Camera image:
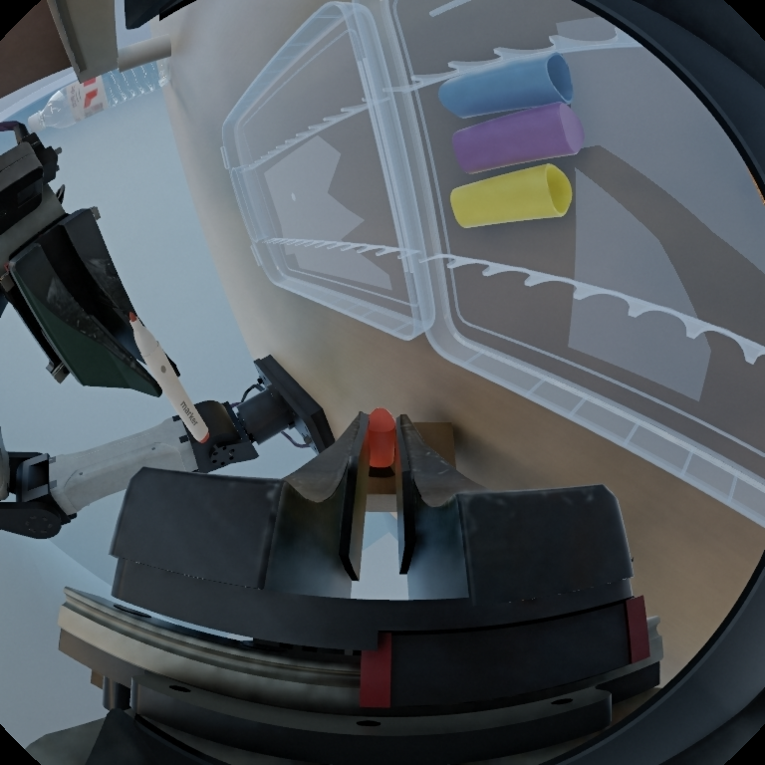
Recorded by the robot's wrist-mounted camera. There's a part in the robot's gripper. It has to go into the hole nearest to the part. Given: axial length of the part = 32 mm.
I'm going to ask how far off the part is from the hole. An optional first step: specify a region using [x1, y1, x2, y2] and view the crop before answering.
[330, 400, 430, 500]
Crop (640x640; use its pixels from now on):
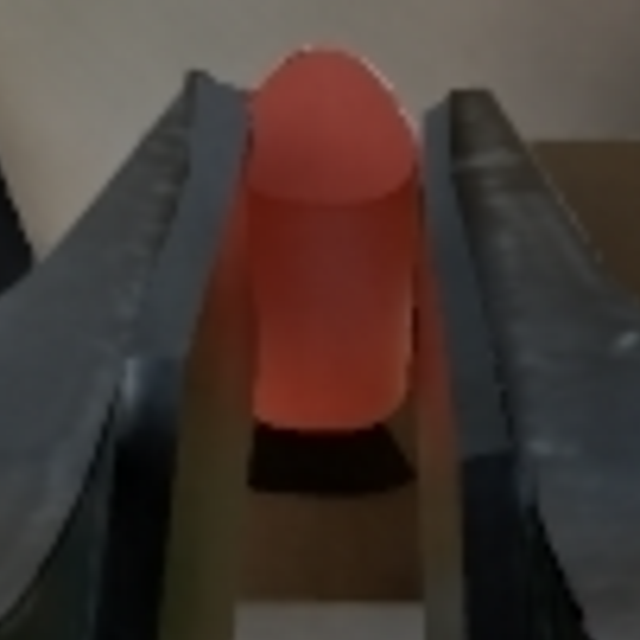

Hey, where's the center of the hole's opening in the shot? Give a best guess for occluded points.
(321,397)

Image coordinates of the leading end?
(320,362)

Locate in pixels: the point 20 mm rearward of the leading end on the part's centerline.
(321,229)

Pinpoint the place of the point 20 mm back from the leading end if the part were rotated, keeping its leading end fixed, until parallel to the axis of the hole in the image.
(319,227)

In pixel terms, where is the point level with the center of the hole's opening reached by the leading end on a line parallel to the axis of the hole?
(320,372)

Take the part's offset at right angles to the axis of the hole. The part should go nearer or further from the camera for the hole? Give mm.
Nearer, 2.1 mm.

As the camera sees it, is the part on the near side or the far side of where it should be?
the far side
